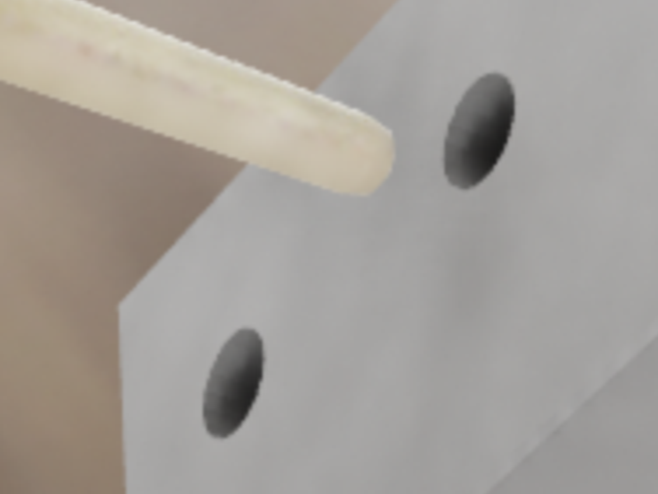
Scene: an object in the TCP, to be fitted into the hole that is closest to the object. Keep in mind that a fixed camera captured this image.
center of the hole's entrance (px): (478,130)
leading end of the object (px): (384,165)
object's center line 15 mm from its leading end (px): (191,94)
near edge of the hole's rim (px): (507,141)
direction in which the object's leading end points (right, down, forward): [0.82, 0.34, 0.46]
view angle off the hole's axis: 61°
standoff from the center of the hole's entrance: 6 mm
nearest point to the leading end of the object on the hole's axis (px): (400,101)
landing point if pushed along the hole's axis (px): (462,193)
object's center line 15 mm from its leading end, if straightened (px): (192,94)

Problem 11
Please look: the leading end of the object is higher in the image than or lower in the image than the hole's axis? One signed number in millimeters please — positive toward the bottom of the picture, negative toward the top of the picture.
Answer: +4

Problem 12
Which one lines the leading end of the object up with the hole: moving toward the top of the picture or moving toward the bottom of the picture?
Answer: up

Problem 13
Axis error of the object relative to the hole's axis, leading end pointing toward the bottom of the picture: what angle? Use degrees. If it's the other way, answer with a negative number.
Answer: 0

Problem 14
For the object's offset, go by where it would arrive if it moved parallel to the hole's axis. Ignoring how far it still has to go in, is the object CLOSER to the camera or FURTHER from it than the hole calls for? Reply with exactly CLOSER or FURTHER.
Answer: CLOSER

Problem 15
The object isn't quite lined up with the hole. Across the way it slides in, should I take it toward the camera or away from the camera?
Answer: away
